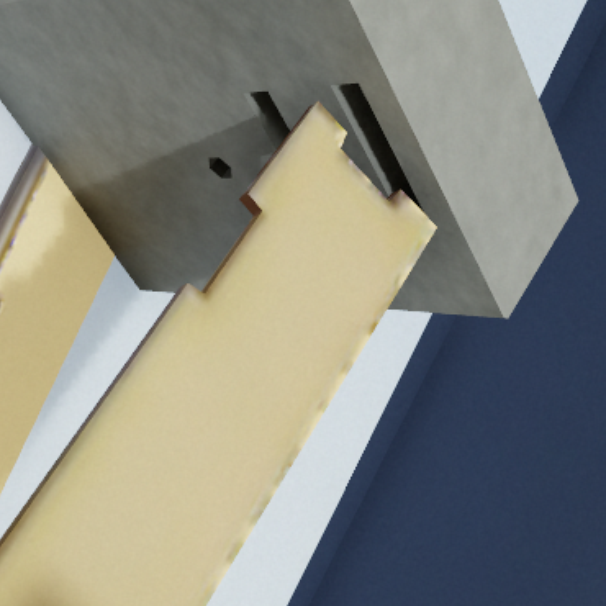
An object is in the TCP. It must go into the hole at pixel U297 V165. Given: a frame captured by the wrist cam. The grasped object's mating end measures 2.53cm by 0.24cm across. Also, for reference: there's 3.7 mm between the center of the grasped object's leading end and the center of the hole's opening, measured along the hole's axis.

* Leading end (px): (374, 167)
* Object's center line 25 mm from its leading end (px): (288, 295)
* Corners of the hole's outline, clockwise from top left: (243, 93), (267, 91), (347, 233), (324, 232)
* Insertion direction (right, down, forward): [0.52, -0.76, 0.39]
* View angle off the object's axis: 52 deg
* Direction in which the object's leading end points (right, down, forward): [0.50, -0.77, 0.40]
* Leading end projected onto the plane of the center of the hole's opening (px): (386, 149)
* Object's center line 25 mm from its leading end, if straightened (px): (284, 294)

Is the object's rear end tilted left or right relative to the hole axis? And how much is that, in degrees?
1 deg right

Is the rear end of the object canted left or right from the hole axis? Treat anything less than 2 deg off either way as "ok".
ok

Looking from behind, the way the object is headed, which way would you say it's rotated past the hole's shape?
Counterclockwise.

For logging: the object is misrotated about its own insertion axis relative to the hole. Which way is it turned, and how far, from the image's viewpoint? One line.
counterclockwise 22 degrees

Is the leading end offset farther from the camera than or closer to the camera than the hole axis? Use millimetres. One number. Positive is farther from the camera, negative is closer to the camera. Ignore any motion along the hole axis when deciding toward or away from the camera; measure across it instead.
-16

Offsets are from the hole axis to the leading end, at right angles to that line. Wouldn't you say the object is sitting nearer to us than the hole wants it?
Yes
